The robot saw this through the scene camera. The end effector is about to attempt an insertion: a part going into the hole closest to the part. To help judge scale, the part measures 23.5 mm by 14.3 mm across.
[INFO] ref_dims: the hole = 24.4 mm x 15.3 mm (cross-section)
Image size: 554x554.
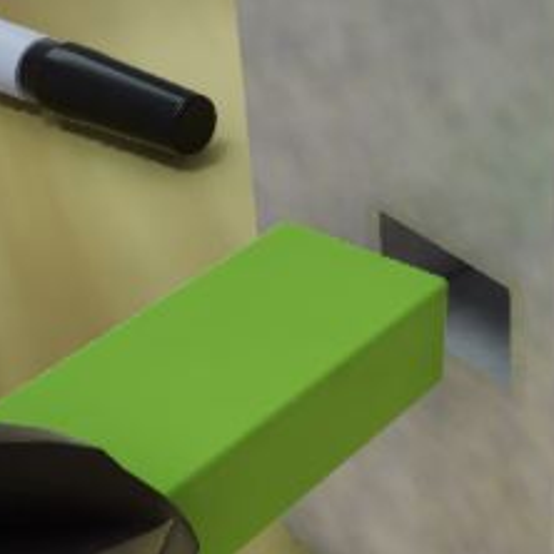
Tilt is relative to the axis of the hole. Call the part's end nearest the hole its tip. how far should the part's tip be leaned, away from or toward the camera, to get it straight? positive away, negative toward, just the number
-15°
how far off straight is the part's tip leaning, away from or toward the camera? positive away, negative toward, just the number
+15°
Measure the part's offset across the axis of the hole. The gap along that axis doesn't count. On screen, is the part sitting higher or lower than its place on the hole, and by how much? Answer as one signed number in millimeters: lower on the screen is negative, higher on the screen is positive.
+4 mm
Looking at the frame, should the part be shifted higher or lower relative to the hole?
Lower
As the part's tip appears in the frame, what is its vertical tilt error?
Tip tilted up
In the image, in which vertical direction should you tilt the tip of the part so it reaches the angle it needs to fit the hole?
Down
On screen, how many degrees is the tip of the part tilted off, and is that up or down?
7°, up
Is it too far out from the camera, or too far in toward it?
Too far in toward the camera, 1 mm.
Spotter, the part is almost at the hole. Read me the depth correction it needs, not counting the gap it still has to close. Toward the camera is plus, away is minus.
-1 mm
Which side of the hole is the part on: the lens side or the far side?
the lens side
